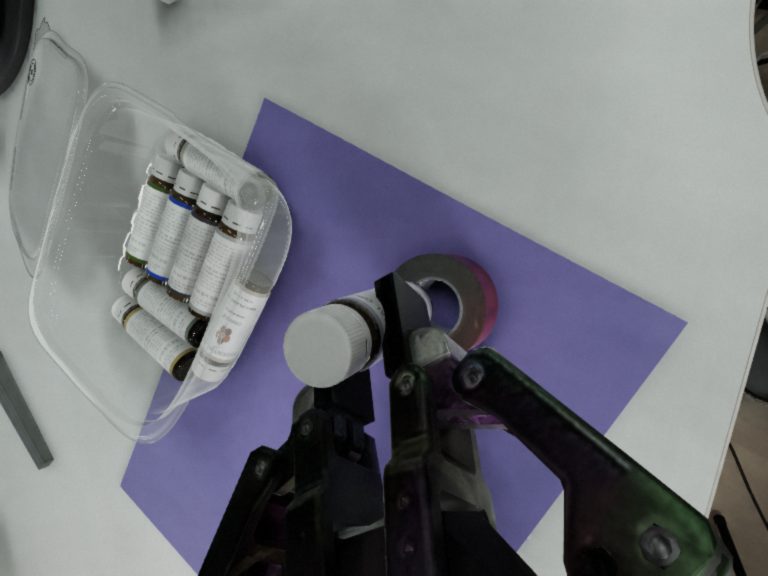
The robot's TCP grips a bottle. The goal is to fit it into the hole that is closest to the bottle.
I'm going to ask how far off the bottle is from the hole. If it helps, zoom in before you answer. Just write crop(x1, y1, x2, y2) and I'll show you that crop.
crop(270, 210, 500, 440)
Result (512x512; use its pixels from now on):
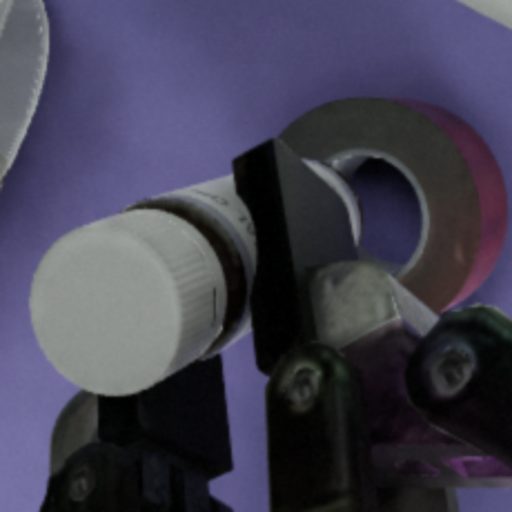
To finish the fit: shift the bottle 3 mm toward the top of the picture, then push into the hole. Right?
Not yet. That move goes the wrong way. Tilt the bottle's tail end 3 degrees toward the top of the picture and 4 degrees to the far side, pivoting on its leading end. Shift the bottle 3 mm toward the bottom of the picture. Then push it straight in.
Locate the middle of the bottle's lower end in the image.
x=306, y=218
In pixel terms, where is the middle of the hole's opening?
x=362, y=218
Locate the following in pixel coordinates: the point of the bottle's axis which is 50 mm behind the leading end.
x=194, y=269
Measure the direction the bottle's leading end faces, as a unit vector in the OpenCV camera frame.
[0.37, -0.11, 0.92]
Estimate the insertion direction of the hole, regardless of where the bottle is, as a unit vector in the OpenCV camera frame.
[0.44, -0.07, 0.89]
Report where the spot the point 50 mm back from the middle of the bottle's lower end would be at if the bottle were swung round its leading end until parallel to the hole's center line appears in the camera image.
x=169, y=255
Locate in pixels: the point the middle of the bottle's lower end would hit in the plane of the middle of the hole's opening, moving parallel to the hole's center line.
x=357, y=204
